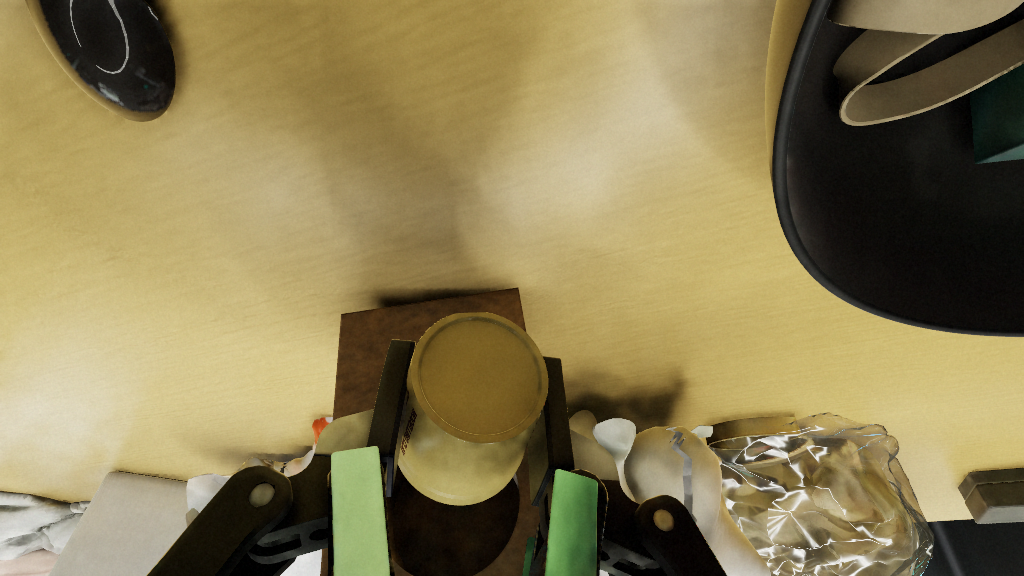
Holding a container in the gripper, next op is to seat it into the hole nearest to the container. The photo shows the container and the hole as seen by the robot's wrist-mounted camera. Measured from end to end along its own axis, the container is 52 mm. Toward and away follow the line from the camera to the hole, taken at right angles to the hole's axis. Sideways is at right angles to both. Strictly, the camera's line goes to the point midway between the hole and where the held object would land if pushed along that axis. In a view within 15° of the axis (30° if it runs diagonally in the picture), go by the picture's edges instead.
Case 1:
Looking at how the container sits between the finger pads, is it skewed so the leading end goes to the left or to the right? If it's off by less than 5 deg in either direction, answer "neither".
neither
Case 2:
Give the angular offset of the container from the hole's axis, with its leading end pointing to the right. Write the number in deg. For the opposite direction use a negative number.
-12
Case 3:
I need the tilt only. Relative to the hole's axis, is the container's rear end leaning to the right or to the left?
right
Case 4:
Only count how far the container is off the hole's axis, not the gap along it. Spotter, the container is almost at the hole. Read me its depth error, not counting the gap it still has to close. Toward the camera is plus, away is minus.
-11.4 mm
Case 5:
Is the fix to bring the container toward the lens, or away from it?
Toward the lens, 11.4 mm.
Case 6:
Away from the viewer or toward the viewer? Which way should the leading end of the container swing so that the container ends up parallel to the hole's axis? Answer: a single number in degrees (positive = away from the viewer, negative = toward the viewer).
-9
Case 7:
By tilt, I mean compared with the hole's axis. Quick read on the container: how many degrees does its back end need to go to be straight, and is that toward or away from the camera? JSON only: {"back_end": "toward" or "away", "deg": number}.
{"back_end": "away", "deg": 9}
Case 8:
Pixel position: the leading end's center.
[459, 433]
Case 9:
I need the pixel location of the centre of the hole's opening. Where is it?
[447, 497]
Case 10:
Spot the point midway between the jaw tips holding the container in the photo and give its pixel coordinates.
[472, 364]
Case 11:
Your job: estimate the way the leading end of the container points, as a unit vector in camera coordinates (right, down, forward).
[-0.20, 0.56, 0.81]
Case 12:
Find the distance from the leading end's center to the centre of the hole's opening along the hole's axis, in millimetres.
17.4
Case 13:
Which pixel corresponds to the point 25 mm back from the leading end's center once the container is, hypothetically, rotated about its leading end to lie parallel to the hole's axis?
[446, 402]
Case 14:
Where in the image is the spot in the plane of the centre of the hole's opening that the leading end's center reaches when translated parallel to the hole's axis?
[466, 450]
